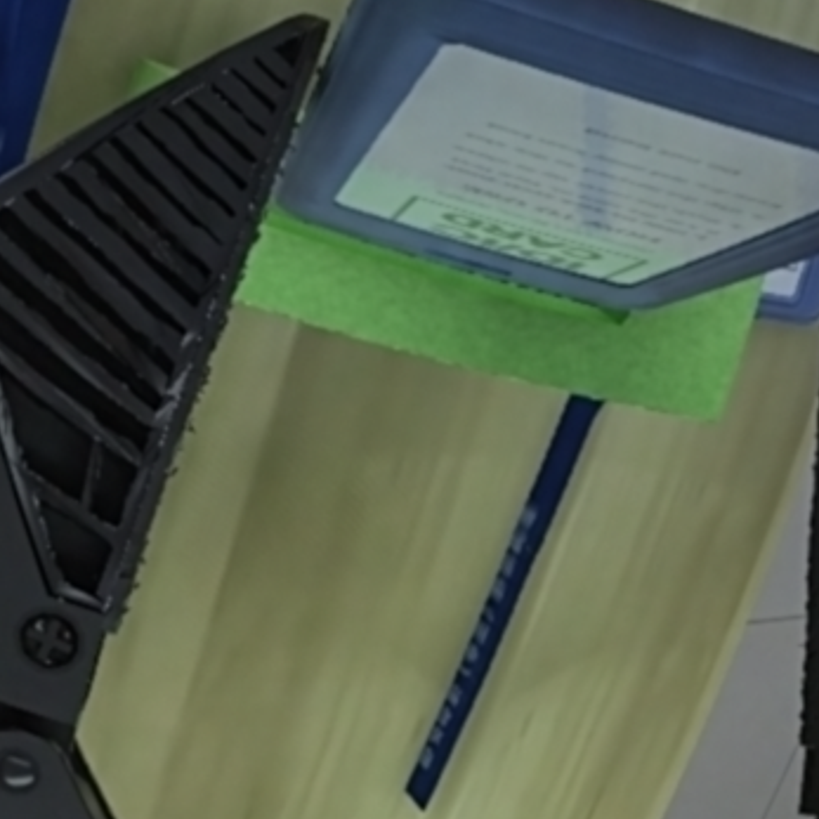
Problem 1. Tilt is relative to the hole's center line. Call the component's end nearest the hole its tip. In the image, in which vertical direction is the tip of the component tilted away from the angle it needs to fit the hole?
Down

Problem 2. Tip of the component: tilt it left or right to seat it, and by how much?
Right by 5°

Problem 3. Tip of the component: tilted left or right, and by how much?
Left by 5°

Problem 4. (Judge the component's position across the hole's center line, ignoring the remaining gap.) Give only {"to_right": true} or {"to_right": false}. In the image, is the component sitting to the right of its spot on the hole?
{"to_right": true}

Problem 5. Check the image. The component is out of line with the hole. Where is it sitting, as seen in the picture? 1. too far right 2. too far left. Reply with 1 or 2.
1

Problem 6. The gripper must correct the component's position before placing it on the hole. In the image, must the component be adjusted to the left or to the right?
To the left
